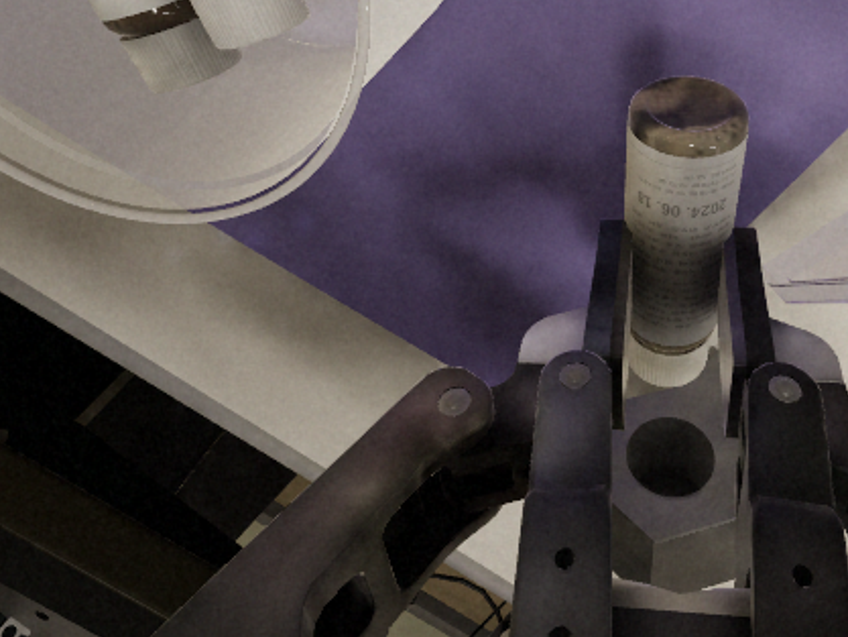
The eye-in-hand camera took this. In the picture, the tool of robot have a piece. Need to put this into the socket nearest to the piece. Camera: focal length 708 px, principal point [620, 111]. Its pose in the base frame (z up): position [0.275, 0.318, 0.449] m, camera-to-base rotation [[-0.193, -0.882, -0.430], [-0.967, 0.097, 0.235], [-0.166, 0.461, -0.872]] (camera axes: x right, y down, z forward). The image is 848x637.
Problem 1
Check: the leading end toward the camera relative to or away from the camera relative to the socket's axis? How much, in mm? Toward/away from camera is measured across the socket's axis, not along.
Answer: Away, 2 mm

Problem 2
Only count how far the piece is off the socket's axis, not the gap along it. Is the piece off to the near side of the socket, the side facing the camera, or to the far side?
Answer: far

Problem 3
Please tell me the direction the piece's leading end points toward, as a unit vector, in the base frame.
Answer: [-0.96, 0.24, -0.12]

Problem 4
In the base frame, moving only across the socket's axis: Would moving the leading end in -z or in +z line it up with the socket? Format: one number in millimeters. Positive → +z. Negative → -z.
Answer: 2

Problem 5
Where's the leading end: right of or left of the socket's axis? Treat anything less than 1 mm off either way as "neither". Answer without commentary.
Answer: Left

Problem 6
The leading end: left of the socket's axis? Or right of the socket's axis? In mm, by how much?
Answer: Left, 4 mm

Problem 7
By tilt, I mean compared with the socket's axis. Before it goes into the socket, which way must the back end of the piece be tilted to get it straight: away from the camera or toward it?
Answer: The back end must be tilted 7° away from the camera.

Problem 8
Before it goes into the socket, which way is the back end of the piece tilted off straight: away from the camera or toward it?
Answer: The back end is tilted 7° toward the camera.

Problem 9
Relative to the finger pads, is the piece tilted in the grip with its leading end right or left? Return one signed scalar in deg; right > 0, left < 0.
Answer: -1

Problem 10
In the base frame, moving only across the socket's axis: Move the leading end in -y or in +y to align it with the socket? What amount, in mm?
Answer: -y, 4 mm
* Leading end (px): [666, 352]
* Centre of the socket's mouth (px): [670, 454]
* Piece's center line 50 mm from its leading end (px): [679, 209]
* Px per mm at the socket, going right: 3.6
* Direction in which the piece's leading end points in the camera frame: [-0.02, 0.82, 0.58]

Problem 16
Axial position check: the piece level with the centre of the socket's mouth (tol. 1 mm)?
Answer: No
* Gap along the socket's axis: 37 mm
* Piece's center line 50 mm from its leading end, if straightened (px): [679, 191]
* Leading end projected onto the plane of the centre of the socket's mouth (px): [658, 446]
